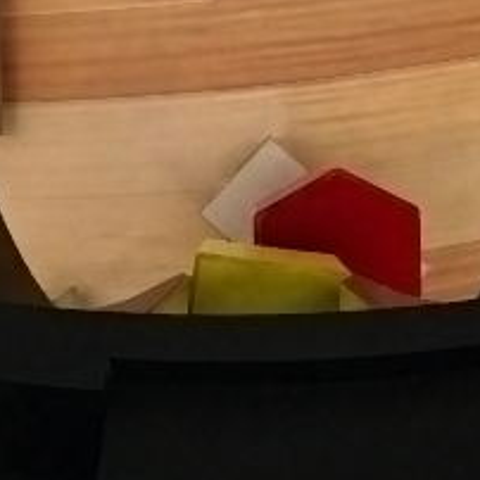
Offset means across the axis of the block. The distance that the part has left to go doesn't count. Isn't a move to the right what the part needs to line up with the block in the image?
Yes
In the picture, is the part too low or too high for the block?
It's too low in the picture.
